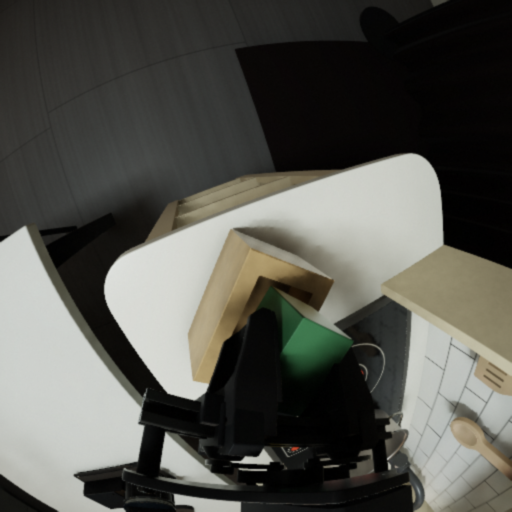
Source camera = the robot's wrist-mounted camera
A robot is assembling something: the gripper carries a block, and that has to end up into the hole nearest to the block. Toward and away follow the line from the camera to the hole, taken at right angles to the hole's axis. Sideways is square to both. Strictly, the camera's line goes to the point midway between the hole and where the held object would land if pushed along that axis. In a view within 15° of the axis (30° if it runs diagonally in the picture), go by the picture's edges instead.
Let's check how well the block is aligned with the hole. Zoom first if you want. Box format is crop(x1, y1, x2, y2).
crop(160, 200, 370, 410)
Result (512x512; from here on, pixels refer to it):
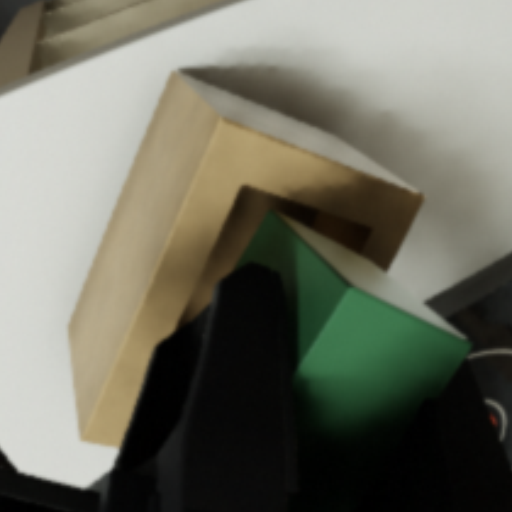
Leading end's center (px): [272, 317]
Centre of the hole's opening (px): [265, 302]
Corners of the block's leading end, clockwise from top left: [269, 206], [371, 261], [274, 411], [168, 371]
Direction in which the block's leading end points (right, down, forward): [-0.24, -0.17, 0.96]
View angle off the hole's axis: 37°
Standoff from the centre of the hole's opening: 4.8 mm
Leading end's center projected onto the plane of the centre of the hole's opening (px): [264, 305]
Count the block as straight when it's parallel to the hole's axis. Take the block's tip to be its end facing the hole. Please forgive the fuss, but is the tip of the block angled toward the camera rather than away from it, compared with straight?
No
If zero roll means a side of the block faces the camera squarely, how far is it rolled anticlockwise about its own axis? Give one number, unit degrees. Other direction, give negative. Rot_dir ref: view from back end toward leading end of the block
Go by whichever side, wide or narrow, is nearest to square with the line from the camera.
28
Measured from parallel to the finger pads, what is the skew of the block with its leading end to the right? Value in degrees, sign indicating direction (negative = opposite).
0
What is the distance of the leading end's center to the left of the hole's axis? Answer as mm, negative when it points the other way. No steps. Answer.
0.4
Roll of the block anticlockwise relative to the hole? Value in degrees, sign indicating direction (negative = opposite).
-8
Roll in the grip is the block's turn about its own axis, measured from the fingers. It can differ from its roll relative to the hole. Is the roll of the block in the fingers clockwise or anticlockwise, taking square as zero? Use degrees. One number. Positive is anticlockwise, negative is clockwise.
-7
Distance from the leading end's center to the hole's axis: 0.7 mm
